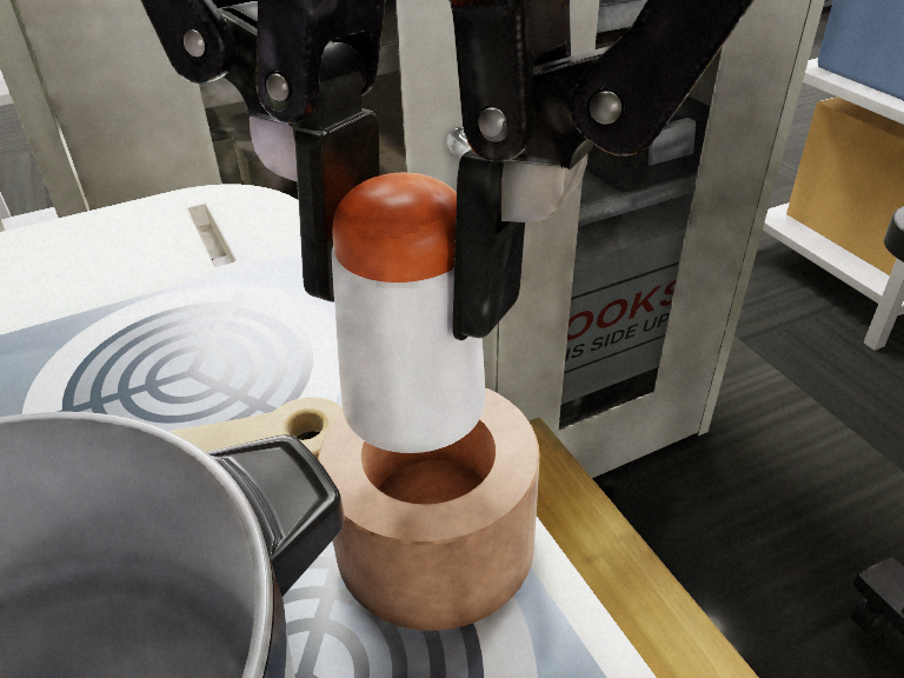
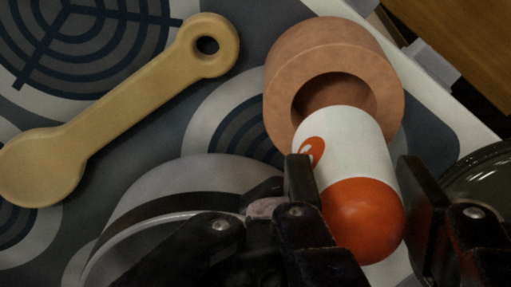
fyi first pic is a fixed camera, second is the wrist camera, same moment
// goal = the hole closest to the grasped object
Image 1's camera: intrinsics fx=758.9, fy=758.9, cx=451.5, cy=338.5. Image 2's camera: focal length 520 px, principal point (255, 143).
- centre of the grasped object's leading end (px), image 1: (414, 405)
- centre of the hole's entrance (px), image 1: (428, 450)
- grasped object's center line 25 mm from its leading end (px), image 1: (408, 323)
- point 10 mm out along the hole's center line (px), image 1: (426, 423)
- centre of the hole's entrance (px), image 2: (333, 111)
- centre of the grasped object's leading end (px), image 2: (336, 143)
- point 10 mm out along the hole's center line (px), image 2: (336, 122)
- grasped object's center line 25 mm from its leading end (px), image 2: (346, 179)
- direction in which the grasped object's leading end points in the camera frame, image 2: [0.01, -0.48, 0.88]
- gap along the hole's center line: 20 mm
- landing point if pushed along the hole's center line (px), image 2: (331, 120)
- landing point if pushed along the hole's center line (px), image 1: (419, 460)

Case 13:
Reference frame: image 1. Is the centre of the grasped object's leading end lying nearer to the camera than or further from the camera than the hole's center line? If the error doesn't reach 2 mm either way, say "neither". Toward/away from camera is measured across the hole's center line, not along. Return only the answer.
nearer

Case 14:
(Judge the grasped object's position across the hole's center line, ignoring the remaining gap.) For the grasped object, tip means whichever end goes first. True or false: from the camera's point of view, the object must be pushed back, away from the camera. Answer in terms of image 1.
True

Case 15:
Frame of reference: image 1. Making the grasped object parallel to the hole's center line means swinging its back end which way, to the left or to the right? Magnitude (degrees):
1 degree left

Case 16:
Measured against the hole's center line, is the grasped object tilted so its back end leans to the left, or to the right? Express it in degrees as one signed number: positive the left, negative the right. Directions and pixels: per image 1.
-1

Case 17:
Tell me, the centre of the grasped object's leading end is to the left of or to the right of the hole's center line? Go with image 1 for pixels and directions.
left

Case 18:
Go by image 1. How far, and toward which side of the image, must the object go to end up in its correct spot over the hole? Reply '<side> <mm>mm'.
right 3mm
